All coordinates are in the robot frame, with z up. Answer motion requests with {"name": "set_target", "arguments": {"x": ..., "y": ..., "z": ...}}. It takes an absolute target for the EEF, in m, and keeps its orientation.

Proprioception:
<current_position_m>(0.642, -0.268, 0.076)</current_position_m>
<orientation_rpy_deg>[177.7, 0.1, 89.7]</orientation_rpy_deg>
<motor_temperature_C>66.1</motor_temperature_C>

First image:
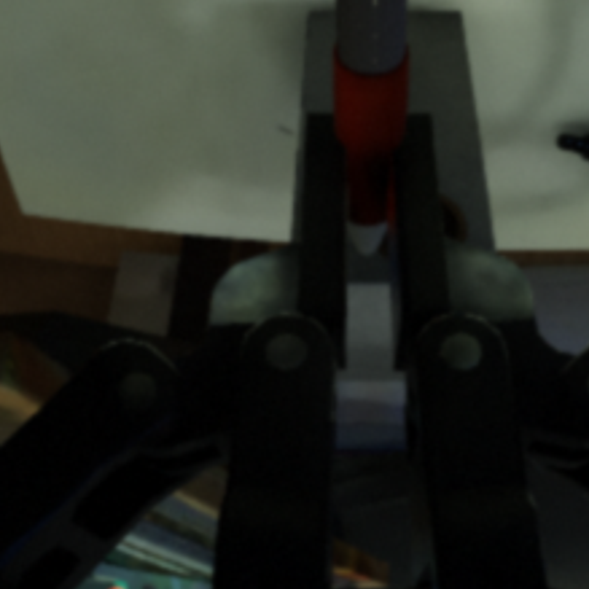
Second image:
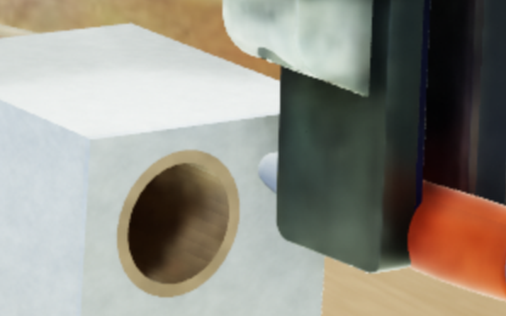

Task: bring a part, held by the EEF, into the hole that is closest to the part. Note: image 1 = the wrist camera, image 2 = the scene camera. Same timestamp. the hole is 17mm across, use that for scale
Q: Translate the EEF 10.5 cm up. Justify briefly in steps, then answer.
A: Now at (0.642, -0.268, 0.076)
Move by (0.000, 0.000, 0.105)
x: 0.642 + 0.000 = 0.642
y: -0.268 + 0.000 = -0.268
z: 0.076 + 0.105 = 0.181
So: {"name": "set_target", "arguments": {"x": 0.642, "y": -0.268, "z": 0.181}}
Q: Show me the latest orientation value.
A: [177.7, 0.1, 89.7]
